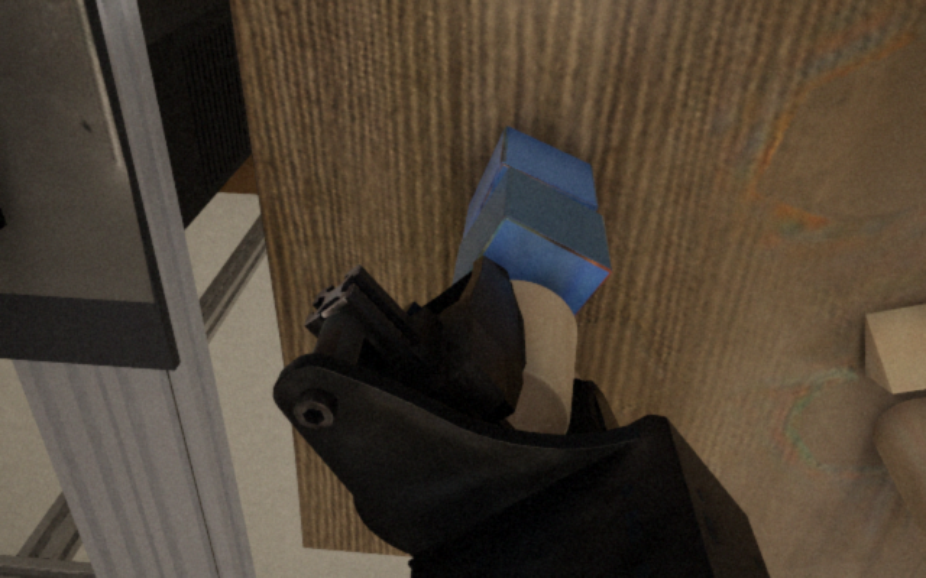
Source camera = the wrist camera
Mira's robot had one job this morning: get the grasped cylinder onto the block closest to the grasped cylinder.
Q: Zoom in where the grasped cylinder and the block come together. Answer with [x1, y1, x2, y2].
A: [320, 140, 630, 450]
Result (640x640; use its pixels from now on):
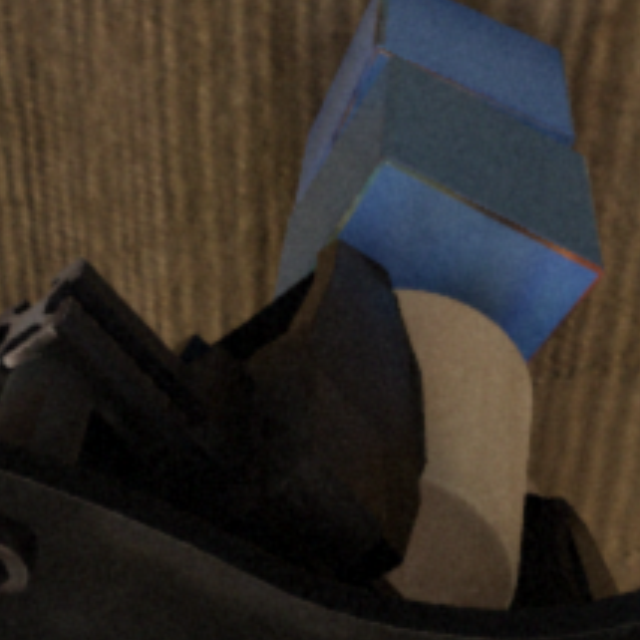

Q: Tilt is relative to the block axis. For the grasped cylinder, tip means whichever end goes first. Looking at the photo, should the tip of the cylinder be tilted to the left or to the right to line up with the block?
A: To the left.

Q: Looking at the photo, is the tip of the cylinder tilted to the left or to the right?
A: To the right.

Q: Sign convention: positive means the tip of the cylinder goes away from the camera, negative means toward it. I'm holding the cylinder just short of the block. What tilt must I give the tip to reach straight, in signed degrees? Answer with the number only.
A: 4

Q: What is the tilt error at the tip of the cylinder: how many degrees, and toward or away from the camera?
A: 4° toward the camera

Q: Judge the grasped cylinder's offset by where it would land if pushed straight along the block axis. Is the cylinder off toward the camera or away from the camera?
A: away from the camera

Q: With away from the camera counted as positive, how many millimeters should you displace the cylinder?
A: -8.5 mm

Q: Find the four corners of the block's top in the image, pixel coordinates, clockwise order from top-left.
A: (383, 151), (609, 271), (472, 445), (261, 339)

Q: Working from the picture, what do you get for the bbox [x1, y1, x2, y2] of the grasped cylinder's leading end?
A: [286, 286, 532, 481]

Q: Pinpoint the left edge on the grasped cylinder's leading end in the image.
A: (285, 376)

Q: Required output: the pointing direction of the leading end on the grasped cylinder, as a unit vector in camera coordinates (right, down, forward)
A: [0.17, -0.58, 0.79]

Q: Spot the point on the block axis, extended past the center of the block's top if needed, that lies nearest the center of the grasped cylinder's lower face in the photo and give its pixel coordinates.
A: (430, 329)

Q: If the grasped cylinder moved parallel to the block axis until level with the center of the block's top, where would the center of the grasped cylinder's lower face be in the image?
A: (408, 365)

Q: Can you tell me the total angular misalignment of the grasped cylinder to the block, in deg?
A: 6

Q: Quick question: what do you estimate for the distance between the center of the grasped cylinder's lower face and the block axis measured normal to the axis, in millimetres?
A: 8.8
